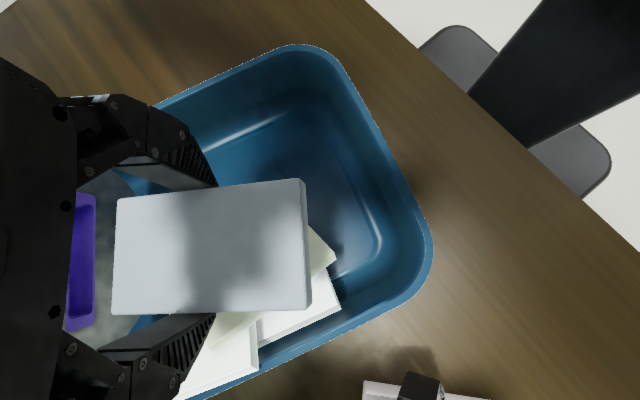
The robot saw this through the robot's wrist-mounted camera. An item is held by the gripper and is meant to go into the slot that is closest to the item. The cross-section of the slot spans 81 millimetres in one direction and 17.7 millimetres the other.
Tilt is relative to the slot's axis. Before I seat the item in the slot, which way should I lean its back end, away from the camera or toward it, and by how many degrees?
Away from the camera, by 6 degrees.

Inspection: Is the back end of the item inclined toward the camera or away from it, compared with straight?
The back end is inclined 6° toward the camera.

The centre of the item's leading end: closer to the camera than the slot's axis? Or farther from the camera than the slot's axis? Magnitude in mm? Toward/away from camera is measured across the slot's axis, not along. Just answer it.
Closer, 1 mm

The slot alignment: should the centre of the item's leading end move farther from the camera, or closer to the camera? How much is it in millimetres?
Farther, 1 mm

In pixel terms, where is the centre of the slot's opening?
(81, 258)

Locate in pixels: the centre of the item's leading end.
(122, 254)

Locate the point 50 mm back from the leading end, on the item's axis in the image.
(184, 250)

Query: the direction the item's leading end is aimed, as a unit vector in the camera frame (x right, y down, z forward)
[-0.98, 0.10, 0.18]

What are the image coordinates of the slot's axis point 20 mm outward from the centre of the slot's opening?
(107, 254)

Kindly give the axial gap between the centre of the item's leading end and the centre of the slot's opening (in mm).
32 mm

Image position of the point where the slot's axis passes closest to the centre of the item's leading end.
(123, 252)

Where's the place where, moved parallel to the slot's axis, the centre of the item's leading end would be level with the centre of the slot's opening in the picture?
(80, 259)

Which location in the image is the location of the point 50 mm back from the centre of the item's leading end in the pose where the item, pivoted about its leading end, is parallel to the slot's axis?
(189, 245)
